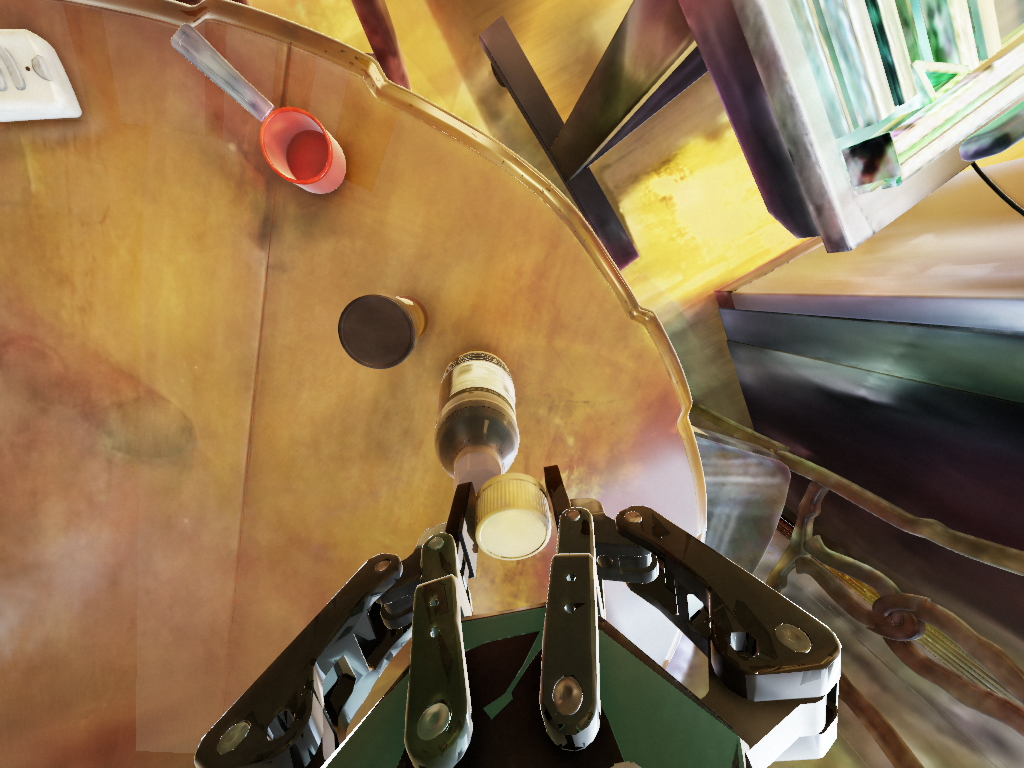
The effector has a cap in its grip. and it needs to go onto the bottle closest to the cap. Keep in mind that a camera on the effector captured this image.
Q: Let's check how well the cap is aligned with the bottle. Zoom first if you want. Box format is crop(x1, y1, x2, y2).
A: crop(420, 400, 600, 580)
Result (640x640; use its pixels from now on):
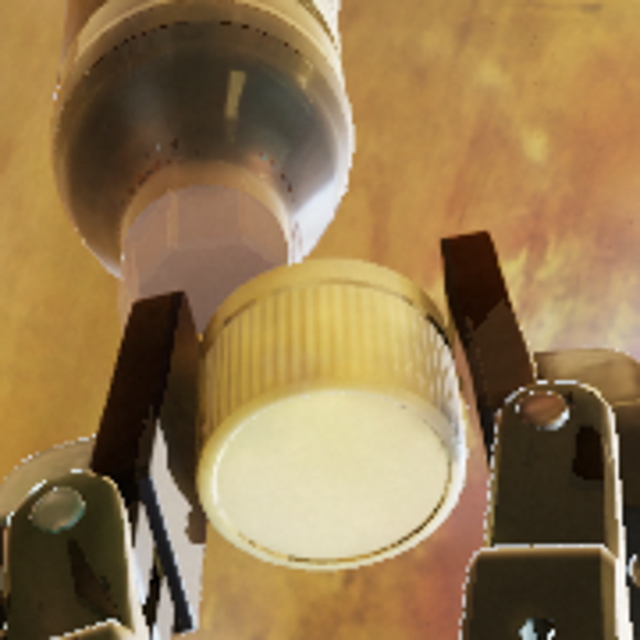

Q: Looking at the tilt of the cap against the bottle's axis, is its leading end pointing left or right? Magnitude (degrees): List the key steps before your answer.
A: Leading end at (325, 358)
20 mm back along its center line: (334, 484)
If it were straight, that would be at (343, 460)
The difference has a component of 10.8 px left
At about 8.62 px/mm, that's 10.8 / 8.62 = 1.3 mm
Its rear end leans asin(1.3 / 20) = 4° that way, so its leading end points right
Answer: Right, 4°

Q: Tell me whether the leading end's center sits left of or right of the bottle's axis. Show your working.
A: Leading end at (325, 358), bottle at (216, 322)
Gap along the axis ≈ 10.1 mm
Pushed straight on, it lands at (317, 315)
Its miss has a component of 101.5 px right
Scale that way ≈ 7.26 px/mm
Offset = 101.5 / 7.26 = 14.0 mm
Answer: Right

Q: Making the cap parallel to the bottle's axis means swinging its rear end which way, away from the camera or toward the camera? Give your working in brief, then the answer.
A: If it were straight, the cap would be seen about 35° from end-on
It's seen about 45° from end-on
Its rear end leans 45 - 35 = 10° away from the camera, so its leading end points toward the camera
Answer: Toward

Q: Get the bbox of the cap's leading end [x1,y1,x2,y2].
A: [198, 257, 450, 449]

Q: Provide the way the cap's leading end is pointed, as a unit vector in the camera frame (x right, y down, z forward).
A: [-0.06, -0.44, 0.90]

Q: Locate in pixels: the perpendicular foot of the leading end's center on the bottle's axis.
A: (217, 366)
